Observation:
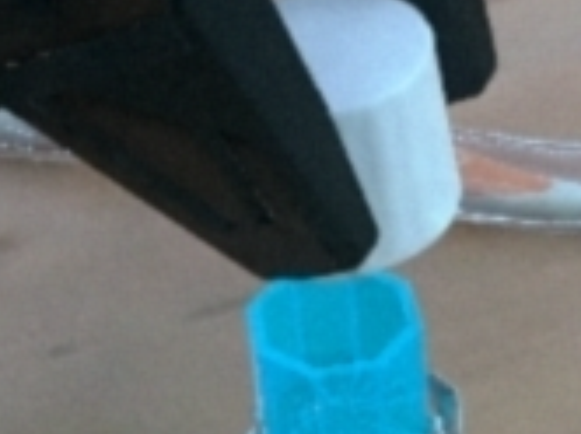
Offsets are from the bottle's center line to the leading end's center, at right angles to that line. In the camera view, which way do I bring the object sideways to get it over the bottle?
To the left
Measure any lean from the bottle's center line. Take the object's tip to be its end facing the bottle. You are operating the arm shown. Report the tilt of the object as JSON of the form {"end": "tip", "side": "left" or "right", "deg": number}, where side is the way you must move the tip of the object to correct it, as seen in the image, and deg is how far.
{"end": "tip", "side": "left", "deg": 5}
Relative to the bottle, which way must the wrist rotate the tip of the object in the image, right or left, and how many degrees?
Left, 5 degrees
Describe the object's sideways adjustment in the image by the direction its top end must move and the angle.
Right, 5°
